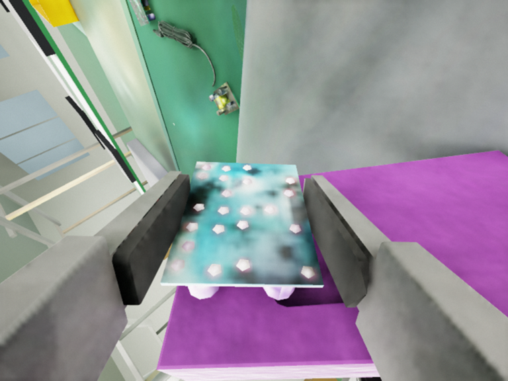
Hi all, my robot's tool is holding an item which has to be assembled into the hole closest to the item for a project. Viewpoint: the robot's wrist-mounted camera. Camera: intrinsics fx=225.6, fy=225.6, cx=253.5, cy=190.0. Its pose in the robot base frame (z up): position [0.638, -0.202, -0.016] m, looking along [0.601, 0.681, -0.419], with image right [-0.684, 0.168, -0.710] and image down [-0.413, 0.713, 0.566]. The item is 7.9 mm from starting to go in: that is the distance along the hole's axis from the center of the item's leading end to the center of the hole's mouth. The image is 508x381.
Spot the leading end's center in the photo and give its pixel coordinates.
(243, 237)
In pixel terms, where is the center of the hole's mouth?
(313, 240)
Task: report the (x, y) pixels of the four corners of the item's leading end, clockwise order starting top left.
(208, 194), (282, 196), (295, 302), (185, 300)
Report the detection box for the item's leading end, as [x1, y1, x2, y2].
[185, 194, 295, 302]
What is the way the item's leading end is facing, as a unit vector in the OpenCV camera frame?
[-0.04, 0.73, 0.68]
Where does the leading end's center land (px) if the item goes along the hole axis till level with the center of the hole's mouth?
(247, 248)
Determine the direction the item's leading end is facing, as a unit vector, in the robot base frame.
[0.14, 0.98, 0.16]
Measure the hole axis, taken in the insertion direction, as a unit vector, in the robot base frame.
[0.00, 1.00, 0.00]
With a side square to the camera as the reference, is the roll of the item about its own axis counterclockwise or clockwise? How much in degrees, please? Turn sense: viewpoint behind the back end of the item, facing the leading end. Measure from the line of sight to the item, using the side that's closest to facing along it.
Clockwise, 1°
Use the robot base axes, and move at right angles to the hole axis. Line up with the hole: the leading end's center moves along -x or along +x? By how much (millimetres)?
-x, 18 mm
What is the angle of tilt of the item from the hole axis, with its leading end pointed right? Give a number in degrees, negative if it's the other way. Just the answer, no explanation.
-12
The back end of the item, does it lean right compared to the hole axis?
Yes
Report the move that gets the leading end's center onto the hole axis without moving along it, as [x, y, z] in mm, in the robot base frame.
[-18.0, 0.0, -20.1]
